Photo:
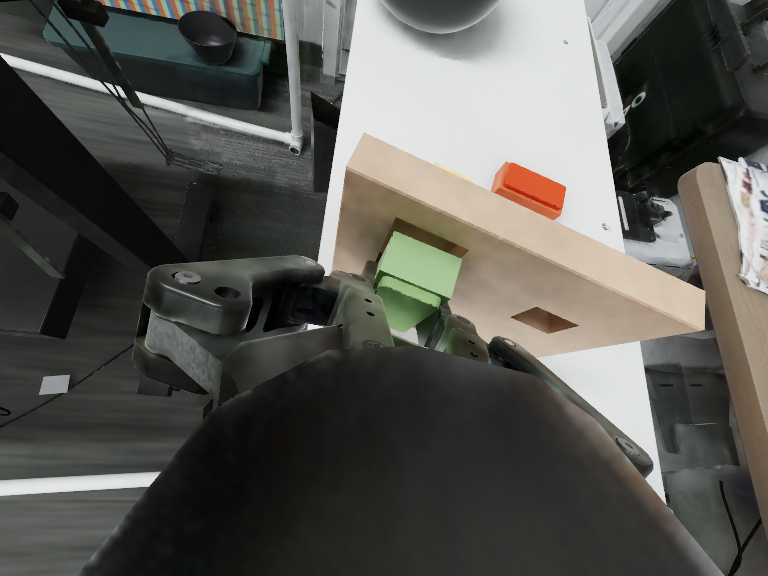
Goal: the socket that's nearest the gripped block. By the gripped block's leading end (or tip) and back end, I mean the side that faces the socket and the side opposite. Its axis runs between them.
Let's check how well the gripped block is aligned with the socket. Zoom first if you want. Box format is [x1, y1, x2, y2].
[340, 180, 540, 380]
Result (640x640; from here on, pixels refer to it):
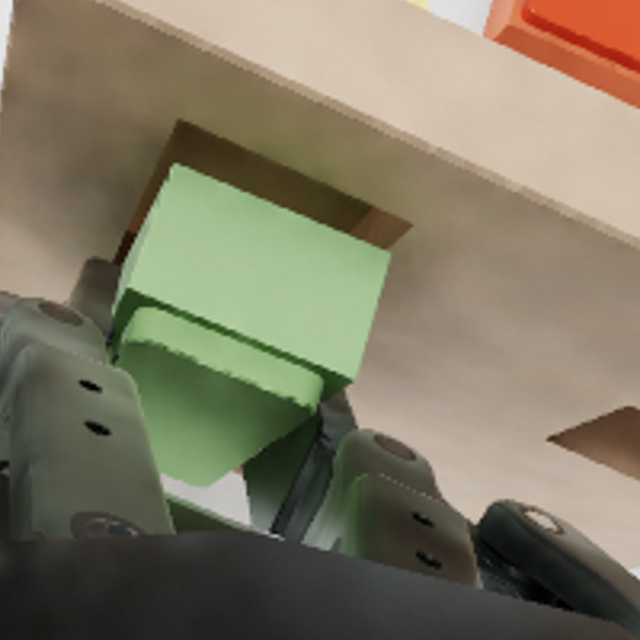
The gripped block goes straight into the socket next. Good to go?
No. Shift the gripped block 6.2 mm toward the camera. Then slide it straight in.
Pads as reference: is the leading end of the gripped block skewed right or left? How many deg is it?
0°
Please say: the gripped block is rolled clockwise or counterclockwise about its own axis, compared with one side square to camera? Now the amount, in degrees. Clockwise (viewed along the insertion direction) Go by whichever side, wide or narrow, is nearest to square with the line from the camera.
Clockwise, 8°
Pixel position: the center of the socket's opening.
(228, 265)
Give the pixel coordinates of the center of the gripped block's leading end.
(219, 291)
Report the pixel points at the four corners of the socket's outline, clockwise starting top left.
(178, 117), (414, 224), (261, 366), (97, 294)
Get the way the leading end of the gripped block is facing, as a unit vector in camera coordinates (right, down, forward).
[0.32, -0.88, 0.35]
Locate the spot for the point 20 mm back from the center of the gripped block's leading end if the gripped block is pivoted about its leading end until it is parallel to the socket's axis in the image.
(177, 402)
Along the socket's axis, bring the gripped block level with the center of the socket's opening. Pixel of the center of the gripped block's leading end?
(223, 282)
